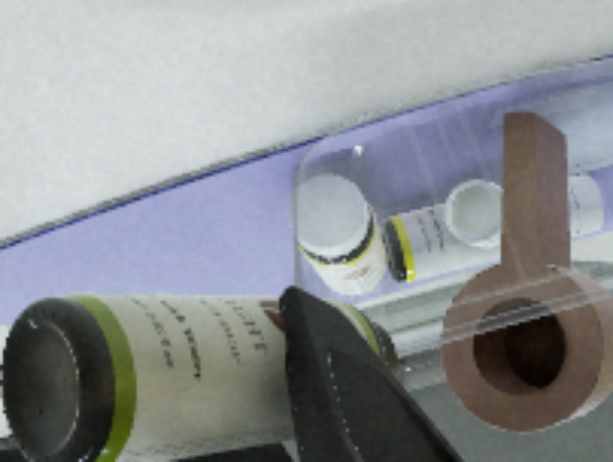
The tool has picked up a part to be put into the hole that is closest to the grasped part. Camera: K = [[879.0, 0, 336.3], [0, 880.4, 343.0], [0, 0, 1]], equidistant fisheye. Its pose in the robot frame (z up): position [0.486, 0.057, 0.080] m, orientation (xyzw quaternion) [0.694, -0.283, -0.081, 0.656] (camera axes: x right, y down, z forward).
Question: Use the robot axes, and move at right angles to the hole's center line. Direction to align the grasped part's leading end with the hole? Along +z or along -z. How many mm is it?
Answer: 0.5 mm +z

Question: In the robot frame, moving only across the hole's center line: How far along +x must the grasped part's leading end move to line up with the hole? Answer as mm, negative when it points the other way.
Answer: 4.5

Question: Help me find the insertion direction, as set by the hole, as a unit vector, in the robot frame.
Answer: [0.00, -1.00, 0.00]

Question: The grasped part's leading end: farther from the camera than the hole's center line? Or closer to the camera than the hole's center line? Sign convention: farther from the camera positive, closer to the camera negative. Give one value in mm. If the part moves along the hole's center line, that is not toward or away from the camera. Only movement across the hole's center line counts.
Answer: 4.5

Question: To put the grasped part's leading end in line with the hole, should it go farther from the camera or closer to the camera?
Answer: Closer

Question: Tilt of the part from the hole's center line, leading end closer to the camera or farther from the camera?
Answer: Closer

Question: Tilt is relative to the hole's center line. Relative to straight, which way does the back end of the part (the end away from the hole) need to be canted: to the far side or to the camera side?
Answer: Camera side

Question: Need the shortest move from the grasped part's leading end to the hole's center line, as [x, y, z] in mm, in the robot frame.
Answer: [4.5, 0.0, 0.5]

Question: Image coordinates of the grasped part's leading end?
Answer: (361, 362)

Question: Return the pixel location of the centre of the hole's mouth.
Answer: (518, 346)

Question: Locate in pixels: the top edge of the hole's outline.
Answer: (514, 297)

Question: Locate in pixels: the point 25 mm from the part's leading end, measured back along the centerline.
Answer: (271, 369)

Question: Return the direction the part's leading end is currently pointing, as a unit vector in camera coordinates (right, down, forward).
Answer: [0.61, -0.03, 0.79]

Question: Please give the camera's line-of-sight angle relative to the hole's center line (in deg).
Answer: 18

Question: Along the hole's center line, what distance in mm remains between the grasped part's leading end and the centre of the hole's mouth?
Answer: Can't tell exactly from this far: roughly 69 to 94 mm. A closer look would help.

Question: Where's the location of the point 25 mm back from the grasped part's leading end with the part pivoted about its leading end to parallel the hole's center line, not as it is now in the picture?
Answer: (287, 368)

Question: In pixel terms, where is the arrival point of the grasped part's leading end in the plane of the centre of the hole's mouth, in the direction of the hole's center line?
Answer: (503, 349)

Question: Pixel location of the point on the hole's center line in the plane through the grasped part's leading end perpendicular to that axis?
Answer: (382, 358)

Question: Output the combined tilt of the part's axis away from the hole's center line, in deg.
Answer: 7
